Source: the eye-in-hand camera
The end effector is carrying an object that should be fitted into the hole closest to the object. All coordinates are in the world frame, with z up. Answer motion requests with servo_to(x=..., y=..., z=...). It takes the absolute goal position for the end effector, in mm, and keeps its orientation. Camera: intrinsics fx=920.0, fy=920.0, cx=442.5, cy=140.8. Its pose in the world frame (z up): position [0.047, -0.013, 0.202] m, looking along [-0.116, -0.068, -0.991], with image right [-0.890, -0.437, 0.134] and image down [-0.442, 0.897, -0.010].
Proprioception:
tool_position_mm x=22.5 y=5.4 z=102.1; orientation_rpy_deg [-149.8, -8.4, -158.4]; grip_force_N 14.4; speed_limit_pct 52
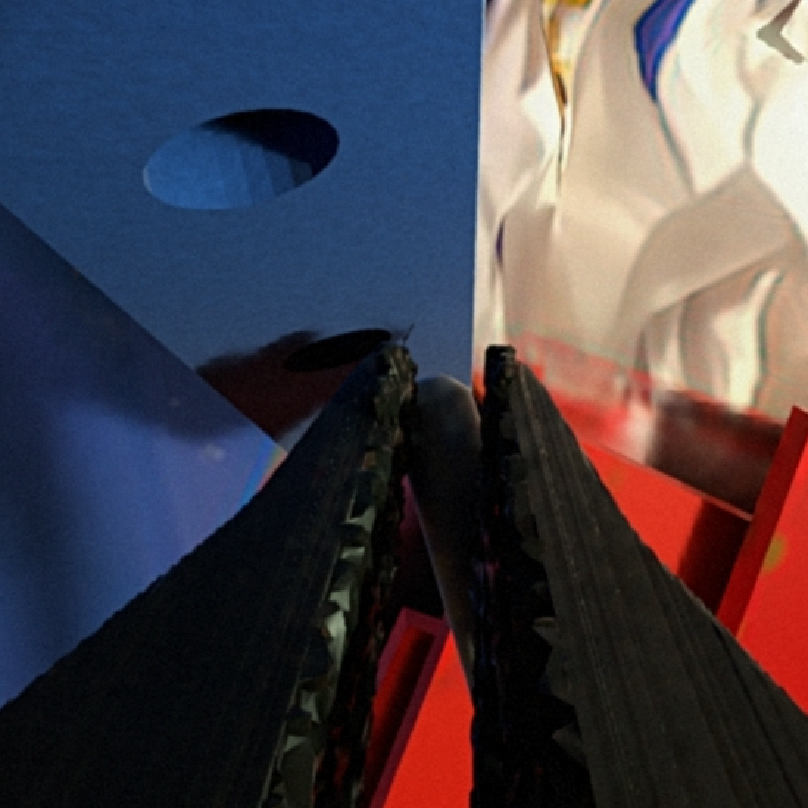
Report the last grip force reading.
14.4 N
